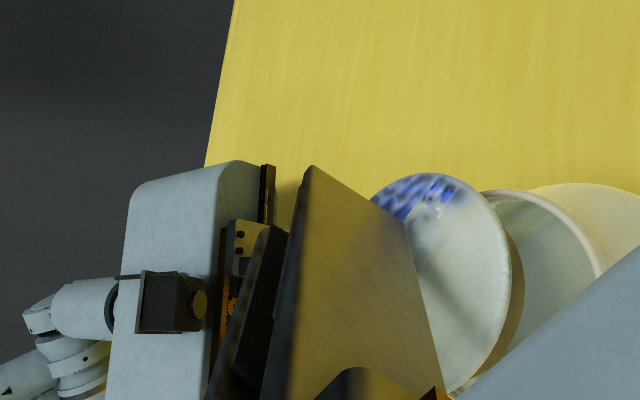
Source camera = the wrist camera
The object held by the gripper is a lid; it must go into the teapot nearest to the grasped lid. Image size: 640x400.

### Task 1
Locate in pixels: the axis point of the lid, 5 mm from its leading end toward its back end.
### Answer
[432, 287]

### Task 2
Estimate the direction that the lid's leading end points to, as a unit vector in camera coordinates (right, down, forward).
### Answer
[0.76, 0.26, 0.59]

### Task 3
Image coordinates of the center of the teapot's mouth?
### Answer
[488, 297]

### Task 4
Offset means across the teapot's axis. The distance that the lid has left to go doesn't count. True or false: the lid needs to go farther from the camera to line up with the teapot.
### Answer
False

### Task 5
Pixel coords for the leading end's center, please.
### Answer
[443, 290]

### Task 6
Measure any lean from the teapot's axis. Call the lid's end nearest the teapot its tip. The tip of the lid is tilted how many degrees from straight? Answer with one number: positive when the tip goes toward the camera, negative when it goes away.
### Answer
+2°

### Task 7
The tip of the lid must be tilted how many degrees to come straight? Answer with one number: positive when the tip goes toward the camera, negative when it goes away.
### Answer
-2°

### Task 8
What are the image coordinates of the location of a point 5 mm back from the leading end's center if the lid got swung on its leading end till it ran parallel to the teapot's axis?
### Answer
[432, 288]

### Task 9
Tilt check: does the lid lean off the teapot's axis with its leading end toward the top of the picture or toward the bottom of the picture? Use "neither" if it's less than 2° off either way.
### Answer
Down

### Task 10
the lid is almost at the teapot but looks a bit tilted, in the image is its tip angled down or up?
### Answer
its tip is angled down.

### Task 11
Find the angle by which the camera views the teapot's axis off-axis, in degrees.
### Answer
32

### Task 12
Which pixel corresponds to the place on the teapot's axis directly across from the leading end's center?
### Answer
[482, 296]

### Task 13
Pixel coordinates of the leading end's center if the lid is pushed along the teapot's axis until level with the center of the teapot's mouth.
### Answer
[449, 291]
